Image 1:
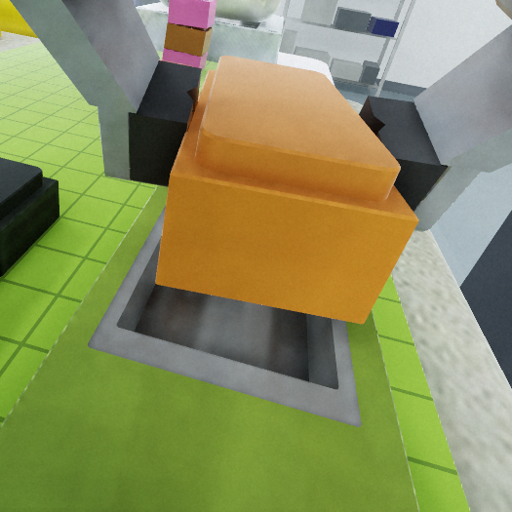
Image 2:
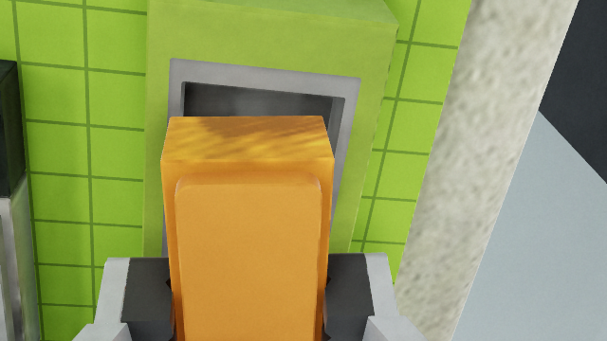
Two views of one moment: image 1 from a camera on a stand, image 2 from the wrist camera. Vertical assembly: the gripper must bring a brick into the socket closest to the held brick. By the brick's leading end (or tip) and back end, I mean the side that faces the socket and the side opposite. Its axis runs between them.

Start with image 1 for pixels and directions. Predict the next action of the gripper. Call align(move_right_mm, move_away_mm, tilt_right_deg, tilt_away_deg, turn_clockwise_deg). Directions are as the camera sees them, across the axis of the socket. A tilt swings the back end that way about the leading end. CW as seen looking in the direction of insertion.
align(0.4, -0.1, 0, -1, 6)
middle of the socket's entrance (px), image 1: [245, 236]
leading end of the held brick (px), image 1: [253, 200]
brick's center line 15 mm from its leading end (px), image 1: [270, 136]
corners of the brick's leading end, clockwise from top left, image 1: [197, 135], [305, 156], [364, 326], [154, 285]
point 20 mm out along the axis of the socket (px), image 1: [266, 158]
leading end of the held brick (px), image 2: [248, 240]
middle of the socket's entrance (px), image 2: [249, 217]
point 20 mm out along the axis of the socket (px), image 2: [250, 269]
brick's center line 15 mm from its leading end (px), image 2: [249, 282]
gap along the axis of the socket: 9.7 mm
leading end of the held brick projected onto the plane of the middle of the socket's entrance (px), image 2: [248, 216]
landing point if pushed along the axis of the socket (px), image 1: [244, 235]

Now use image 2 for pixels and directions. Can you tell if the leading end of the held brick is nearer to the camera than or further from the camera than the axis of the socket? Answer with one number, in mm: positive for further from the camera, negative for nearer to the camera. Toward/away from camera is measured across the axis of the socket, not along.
-0.2

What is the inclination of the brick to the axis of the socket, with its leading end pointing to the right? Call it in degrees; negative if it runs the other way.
-1
